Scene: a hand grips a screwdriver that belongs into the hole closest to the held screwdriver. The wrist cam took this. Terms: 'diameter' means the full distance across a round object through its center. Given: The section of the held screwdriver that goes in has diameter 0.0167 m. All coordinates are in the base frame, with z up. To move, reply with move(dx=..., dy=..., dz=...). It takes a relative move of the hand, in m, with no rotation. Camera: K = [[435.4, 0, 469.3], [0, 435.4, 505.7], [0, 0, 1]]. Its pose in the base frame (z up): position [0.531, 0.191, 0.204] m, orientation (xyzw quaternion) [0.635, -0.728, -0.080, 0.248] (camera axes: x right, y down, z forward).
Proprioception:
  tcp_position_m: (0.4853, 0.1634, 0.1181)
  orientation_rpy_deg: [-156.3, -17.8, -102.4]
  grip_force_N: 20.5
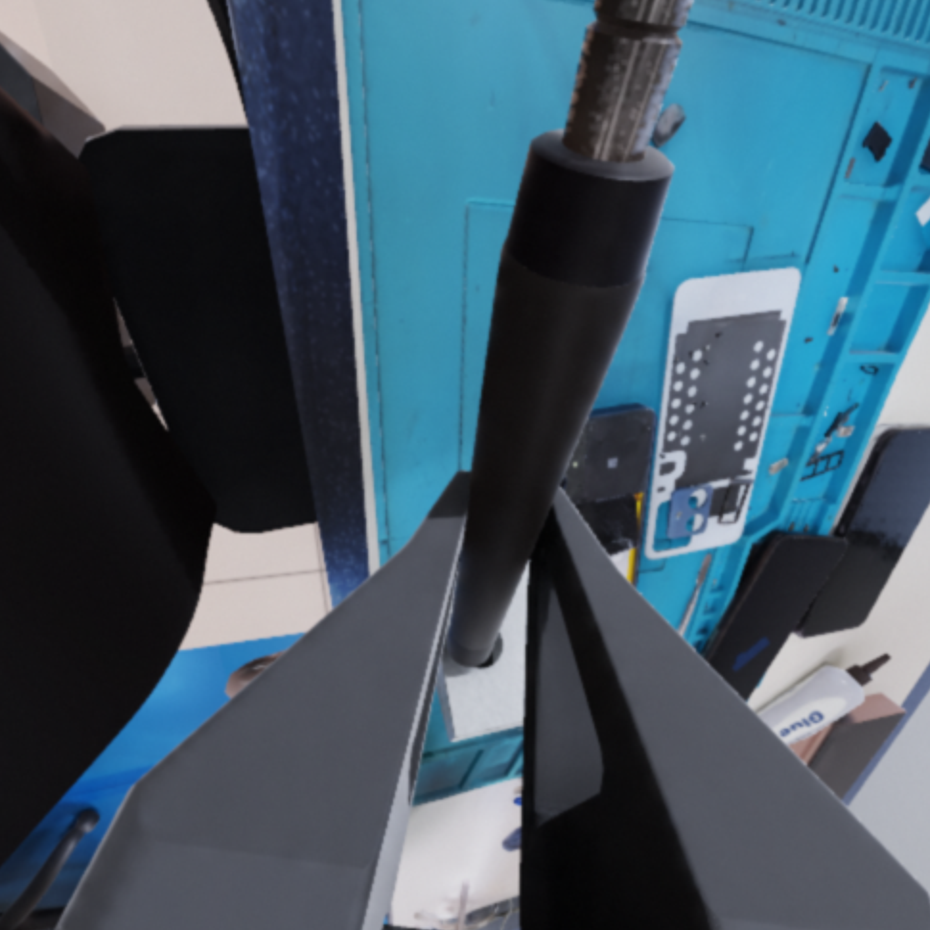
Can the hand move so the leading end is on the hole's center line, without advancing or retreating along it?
move(dx=0.0000, dy=-0.0045, dz=0.0000)
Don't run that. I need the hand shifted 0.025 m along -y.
move(dx=0.0000, dy=-0.0250, dz=0.0000)
